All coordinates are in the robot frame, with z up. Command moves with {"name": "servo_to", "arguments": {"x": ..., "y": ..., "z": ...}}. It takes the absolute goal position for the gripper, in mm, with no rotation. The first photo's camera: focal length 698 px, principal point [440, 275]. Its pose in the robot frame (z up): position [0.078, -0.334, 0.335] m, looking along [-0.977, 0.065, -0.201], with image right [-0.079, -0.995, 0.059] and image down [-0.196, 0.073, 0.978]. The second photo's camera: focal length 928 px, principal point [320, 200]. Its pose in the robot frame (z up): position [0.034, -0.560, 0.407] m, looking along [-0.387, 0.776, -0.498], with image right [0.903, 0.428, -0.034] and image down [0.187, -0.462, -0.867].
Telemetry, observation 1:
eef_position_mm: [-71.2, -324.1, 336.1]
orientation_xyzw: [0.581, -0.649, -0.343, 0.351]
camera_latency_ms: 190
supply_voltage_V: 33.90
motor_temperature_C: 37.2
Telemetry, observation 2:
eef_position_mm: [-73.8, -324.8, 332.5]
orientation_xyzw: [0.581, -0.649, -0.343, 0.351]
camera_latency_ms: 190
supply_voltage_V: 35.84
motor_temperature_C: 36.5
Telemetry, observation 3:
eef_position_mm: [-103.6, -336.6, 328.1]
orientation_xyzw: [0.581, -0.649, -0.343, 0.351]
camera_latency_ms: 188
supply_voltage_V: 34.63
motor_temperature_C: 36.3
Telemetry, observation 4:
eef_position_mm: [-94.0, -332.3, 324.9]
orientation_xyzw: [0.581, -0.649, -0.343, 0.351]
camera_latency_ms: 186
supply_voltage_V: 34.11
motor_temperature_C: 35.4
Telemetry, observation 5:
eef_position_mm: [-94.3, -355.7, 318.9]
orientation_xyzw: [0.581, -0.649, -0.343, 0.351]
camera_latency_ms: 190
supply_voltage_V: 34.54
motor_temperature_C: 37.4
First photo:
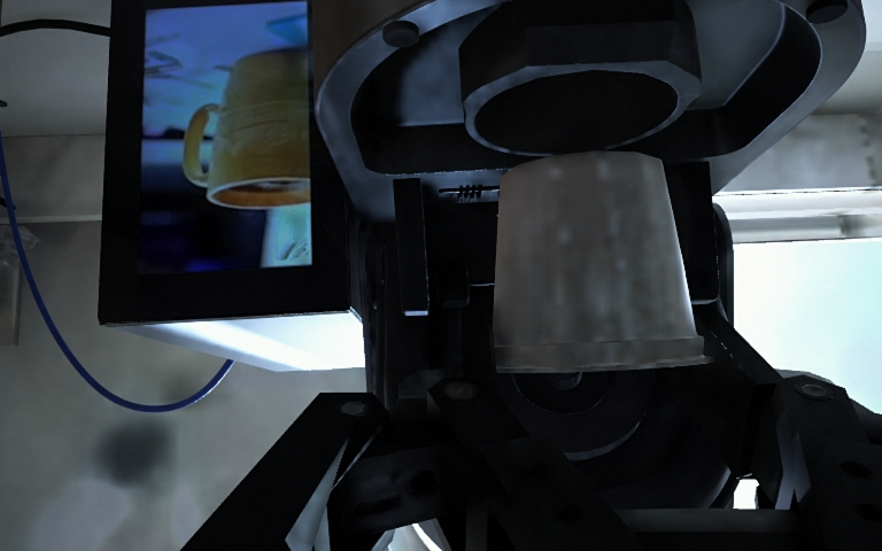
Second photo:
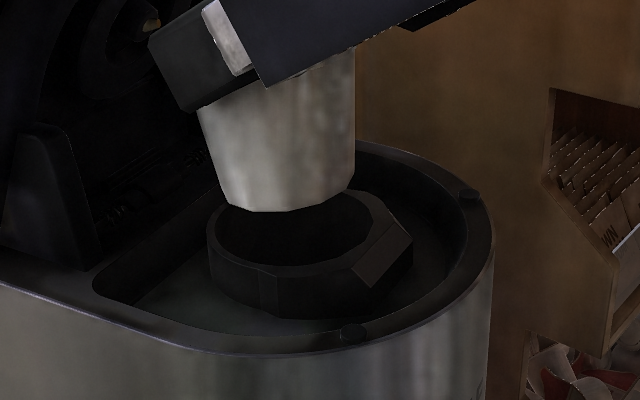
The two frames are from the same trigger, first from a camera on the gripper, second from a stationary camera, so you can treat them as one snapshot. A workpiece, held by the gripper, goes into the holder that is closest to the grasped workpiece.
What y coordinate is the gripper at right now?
-355.7 mm
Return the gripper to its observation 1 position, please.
{"name": "servo_to", "arguments": {"x": -71.2, "y": -324.1, "z": 336.1}}
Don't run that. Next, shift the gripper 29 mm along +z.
{"name": "servo_to", "arguments": {"x": -94.3, "y": -355.7, "z": 347.9}}
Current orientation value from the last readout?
[0.581, -0.649, -0.343, 0.351]
